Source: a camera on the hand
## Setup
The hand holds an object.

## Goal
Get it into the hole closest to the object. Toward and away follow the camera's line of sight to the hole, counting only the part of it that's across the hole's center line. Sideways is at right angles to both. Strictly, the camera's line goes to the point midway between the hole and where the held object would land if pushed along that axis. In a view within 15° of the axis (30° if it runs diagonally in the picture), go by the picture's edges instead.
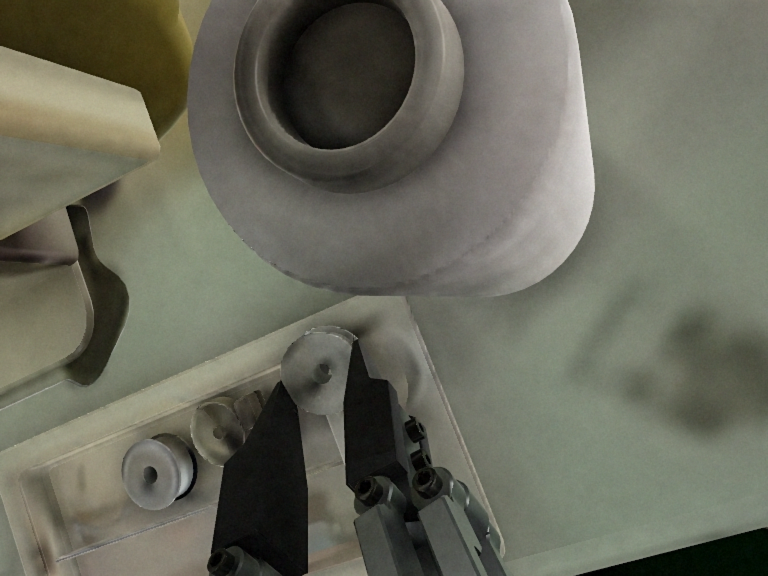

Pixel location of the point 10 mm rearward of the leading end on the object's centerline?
(321, 373)
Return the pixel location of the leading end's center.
(329, 364)
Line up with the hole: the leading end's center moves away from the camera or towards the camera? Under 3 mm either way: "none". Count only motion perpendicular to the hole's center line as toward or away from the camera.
Towards
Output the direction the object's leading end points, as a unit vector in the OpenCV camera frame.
[0.14, -0.14, 0.98]
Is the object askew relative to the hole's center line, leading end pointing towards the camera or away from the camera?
Away
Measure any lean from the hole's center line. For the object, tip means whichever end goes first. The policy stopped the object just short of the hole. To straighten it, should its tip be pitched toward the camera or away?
Its tip should be pitched toward the camera.
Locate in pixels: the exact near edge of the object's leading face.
(365, 349)
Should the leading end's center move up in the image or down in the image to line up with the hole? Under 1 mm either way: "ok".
Down
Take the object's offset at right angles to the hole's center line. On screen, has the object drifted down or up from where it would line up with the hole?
Up
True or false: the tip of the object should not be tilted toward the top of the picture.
True
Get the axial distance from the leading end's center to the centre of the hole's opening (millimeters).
3.8 mm
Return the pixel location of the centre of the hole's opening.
(366, 388)
